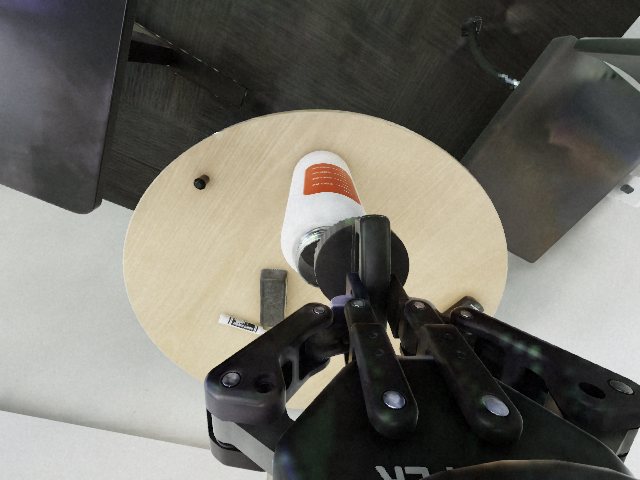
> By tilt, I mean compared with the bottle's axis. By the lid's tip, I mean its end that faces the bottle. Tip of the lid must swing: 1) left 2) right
2
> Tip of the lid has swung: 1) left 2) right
1
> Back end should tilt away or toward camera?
away
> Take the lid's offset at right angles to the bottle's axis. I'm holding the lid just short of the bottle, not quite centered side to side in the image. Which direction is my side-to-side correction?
Leftward.
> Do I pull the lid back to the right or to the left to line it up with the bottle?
left
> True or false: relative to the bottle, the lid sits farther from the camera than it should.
False
